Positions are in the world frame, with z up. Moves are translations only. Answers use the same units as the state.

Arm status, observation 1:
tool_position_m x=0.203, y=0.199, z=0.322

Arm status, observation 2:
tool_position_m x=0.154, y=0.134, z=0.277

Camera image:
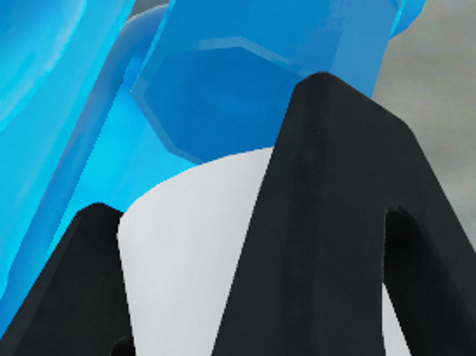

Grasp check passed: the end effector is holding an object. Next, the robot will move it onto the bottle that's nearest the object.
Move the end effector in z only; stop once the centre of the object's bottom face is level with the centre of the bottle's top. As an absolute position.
x=0.154, y=0.134, z=0.269

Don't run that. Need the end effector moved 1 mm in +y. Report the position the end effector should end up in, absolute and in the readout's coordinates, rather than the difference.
x=0.154, y=0.135, z=0.277
